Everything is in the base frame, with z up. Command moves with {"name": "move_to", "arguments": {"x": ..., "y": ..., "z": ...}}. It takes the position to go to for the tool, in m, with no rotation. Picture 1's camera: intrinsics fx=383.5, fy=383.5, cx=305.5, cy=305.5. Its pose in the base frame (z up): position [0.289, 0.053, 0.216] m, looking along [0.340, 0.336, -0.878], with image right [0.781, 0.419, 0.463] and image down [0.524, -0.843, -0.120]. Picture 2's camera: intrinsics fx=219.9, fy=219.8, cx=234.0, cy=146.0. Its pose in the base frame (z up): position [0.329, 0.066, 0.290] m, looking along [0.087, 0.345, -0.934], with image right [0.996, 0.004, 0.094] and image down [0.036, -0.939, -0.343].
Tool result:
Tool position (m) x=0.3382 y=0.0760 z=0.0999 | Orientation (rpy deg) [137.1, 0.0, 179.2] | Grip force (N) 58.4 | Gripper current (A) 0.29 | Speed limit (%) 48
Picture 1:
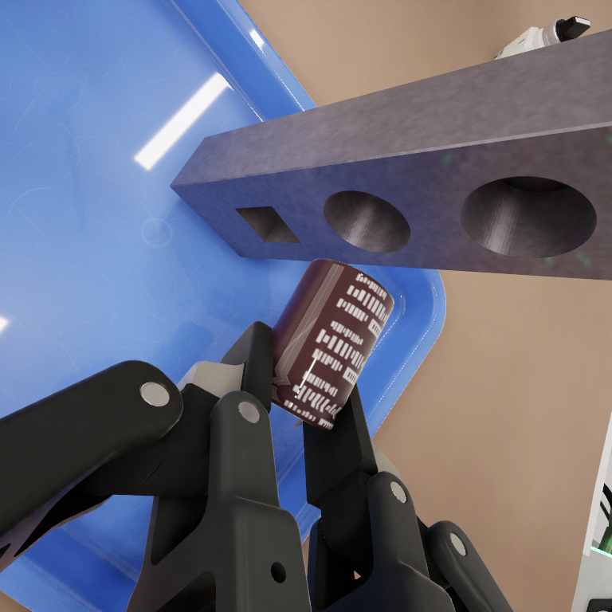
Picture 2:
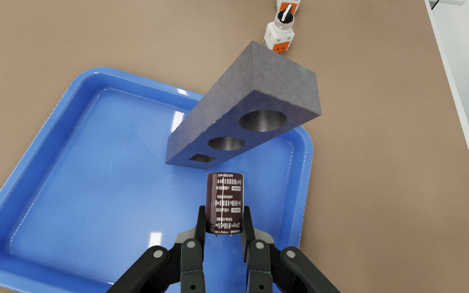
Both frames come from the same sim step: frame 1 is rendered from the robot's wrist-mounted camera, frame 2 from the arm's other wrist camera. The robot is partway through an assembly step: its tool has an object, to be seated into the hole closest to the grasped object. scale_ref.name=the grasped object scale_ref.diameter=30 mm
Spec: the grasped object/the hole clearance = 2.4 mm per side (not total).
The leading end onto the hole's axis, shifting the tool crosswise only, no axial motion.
{"name": "move_to", "arguments": {"x": 0.3394, "y": 0.0760, "z": 0.0869}}

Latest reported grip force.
58.4 N
